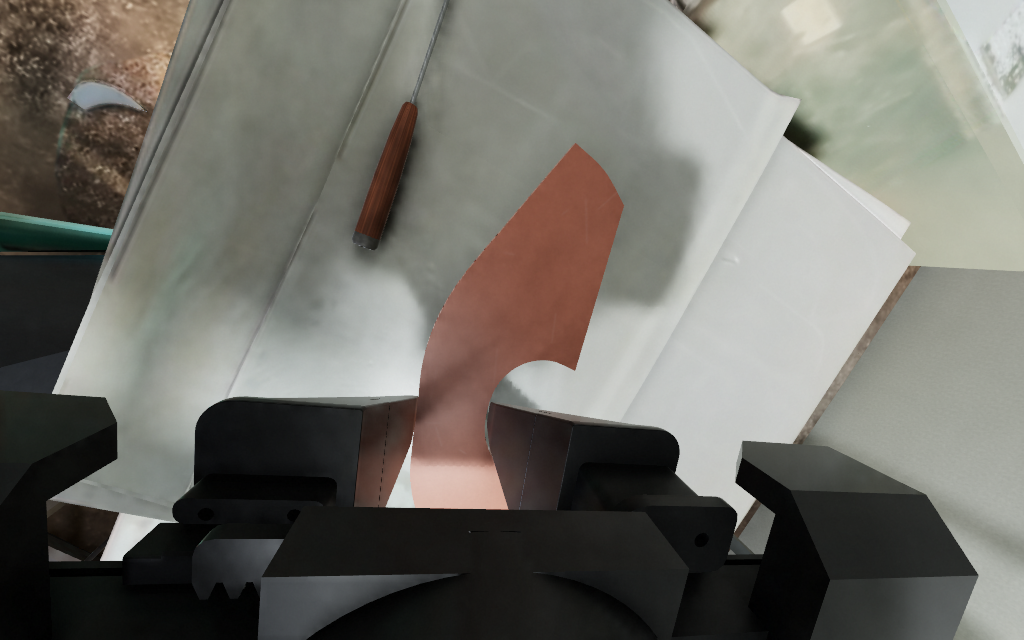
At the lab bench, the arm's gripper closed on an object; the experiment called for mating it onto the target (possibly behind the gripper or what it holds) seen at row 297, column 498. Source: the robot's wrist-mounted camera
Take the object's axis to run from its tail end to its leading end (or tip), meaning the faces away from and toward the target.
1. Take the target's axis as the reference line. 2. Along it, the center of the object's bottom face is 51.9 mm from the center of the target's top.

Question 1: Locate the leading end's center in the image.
x=500, y=379
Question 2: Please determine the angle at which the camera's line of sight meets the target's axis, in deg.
10
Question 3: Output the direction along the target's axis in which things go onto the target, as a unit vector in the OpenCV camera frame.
[-0.17, -0.19, 0.97]
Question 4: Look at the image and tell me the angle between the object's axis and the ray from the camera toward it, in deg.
28
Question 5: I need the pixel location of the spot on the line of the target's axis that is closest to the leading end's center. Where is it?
x=515, y=313
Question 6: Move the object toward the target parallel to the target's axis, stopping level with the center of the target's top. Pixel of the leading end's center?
x=488, y=347
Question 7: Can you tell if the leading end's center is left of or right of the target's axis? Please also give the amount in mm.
6.1 mm left
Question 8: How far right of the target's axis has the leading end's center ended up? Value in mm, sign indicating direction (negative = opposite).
-6.1
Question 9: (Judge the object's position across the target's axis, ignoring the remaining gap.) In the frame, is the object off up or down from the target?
down
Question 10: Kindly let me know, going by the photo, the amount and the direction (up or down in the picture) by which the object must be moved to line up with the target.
Up, 27.9 mm
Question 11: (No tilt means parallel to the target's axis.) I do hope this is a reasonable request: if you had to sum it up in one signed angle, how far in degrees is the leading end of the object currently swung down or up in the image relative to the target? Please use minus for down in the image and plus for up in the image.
+6°
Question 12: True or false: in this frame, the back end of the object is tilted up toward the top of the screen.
False
